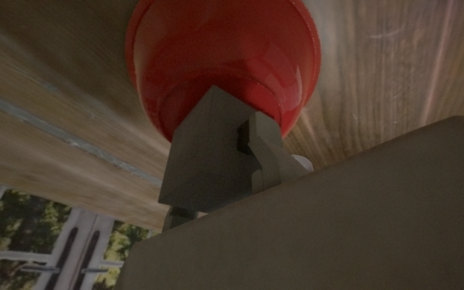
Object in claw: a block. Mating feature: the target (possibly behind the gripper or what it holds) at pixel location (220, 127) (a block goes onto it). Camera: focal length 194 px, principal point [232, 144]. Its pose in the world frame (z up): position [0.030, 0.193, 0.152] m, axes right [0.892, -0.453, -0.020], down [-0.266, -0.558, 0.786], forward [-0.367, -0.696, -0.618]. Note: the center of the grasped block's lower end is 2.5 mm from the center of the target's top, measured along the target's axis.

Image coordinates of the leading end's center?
[224, 127]
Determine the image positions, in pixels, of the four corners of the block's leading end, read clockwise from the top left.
[213, 83], [278, 123], [231, 155], [173, 131]
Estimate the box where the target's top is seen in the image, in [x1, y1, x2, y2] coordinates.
[172, 87, 268, 154]
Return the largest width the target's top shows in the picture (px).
96 px
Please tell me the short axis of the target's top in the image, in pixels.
67 px
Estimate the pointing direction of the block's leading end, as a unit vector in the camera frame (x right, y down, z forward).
[0.01, -0.82, 0.57]
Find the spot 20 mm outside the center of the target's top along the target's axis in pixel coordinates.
[218, 149]
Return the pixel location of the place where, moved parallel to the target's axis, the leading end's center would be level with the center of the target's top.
[224, 124]
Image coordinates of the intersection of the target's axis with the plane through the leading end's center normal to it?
[220, 130]
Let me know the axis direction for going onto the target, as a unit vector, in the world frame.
[0.00, 0.00, -1.00]
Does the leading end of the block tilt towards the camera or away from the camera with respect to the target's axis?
Towards
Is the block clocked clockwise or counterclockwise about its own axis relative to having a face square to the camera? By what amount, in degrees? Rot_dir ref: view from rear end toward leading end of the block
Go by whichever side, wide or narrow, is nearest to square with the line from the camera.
Clockwise, 34°
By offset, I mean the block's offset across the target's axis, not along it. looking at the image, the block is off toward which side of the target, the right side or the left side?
the right side
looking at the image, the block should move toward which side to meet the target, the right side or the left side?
the left side
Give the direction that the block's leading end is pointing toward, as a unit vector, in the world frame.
[0.02, 0.06, -1.00]
